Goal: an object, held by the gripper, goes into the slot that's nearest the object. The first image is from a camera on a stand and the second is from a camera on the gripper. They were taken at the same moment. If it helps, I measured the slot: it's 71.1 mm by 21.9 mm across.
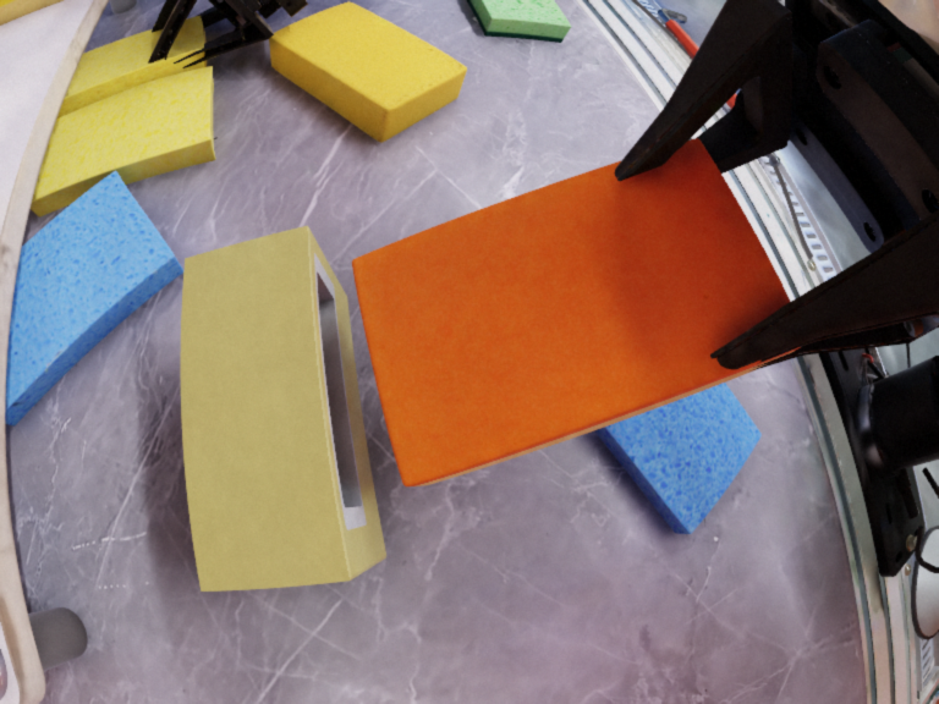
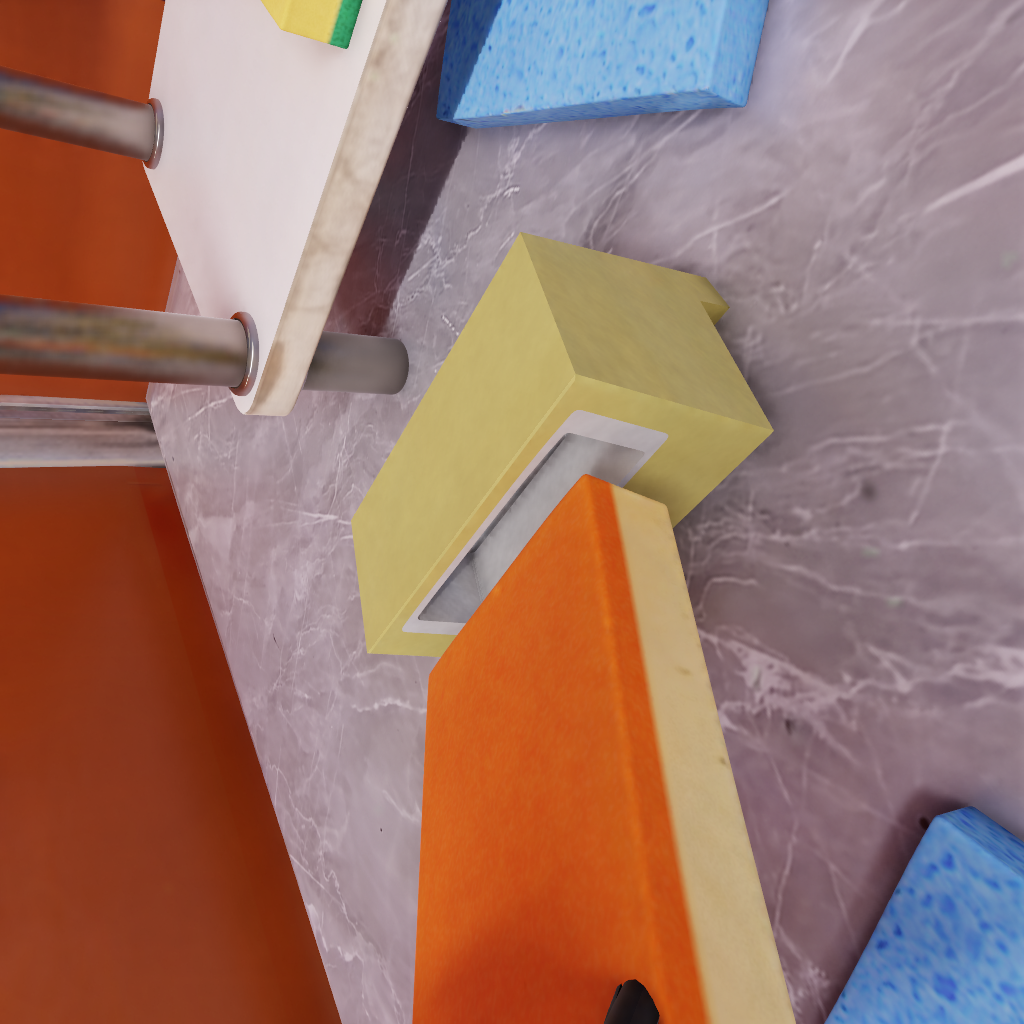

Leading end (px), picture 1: (383, 372)
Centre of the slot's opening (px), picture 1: (336, 389)
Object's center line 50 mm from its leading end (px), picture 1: (545, 315)
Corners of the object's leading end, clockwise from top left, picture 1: (347, 259), (374, 284), (423, 486), (398, 488)
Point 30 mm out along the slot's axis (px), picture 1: (433, 370)
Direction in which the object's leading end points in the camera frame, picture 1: [-0.93, 0.33, 0.15]
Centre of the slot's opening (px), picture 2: (520, 543)
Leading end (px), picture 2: (536, 594)
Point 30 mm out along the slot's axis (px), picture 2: (552, 660)
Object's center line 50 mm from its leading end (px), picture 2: (555, 819)
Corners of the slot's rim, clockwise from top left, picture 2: (562, 431), (648, 451), (490, 625), (414, 619)
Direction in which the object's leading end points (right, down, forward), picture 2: [-0.04, -0.68, 0.73]
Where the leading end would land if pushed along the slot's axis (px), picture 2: (520, 537)
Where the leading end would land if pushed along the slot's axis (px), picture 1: (334, 381)
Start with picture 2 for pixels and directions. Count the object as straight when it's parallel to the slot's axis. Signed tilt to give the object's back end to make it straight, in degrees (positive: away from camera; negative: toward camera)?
+12°
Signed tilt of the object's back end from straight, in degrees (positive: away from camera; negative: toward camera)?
-12°
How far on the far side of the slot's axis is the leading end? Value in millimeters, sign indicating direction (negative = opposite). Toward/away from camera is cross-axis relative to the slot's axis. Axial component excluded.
-2
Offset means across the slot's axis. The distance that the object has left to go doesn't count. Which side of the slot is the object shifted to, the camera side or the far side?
The camera side, 2 mm.
